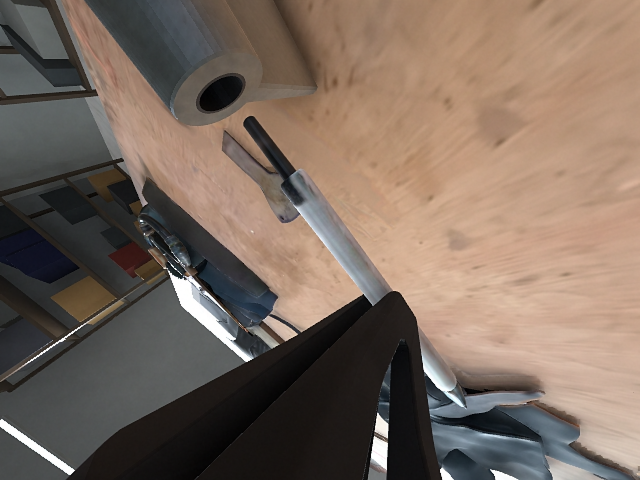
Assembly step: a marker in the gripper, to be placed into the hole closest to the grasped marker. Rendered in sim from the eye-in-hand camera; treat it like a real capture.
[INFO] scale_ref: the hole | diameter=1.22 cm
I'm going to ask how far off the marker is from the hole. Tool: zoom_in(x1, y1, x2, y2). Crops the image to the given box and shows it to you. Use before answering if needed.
zoom_in(140, 0, 370, 230)
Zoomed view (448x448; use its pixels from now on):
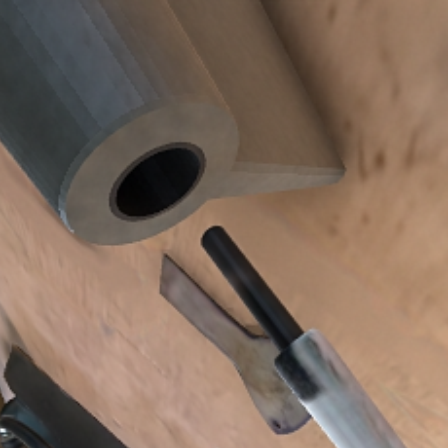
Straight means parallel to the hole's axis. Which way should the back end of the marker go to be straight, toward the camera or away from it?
Away from the camera, by 3°.
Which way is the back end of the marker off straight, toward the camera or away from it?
Toward the camera, by 3°.
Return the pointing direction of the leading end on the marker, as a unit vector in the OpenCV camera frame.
[-0.60, -0.76, -0.26]
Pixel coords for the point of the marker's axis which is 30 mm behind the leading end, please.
[339, 404]
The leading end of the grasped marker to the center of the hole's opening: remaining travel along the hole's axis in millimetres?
7 mm
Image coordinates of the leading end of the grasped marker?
[209, 233]
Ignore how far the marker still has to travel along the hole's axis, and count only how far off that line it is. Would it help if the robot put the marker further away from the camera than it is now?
No
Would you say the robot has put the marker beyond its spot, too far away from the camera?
Yes
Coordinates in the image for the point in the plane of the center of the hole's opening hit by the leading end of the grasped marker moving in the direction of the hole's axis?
[176, 183]
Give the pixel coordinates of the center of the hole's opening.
[159, 185]
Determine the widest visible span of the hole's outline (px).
95 px
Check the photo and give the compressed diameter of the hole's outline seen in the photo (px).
53 px
